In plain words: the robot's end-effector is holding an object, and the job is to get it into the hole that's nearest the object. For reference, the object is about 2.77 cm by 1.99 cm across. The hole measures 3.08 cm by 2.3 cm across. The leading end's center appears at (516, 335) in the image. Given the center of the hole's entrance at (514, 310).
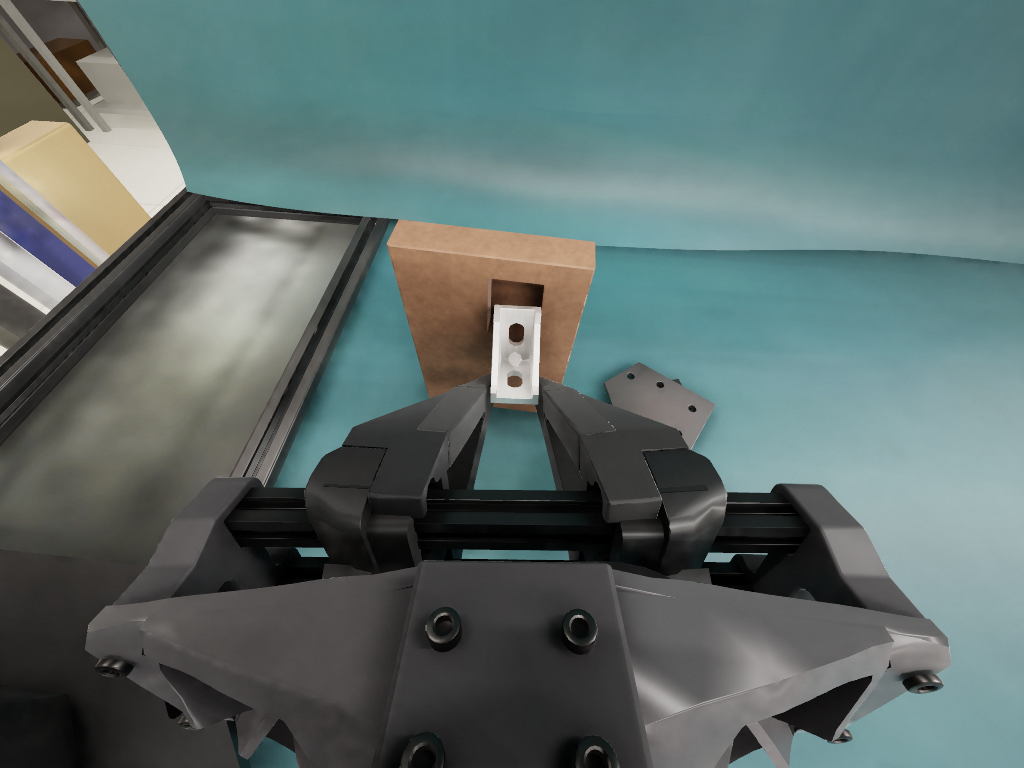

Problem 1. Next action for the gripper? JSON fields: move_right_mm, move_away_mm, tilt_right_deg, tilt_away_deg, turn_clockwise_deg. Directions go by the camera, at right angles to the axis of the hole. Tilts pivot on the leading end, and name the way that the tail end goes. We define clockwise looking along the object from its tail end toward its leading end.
{"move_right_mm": -2.4, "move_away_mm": -7.4, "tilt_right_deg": -4, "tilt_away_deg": 17, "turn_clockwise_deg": 2}
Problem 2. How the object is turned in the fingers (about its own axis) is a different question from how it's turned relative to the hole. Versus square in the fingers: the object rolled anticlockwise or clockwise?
Clockwise
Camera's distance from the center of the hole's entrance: 15.5 cm
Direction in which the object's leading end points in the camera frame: [0.02, -0.64, 0.77]
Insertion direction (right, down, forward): [0.12, -0.82, 0.55]
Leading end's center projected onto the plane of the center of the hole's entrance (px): (517, 323)
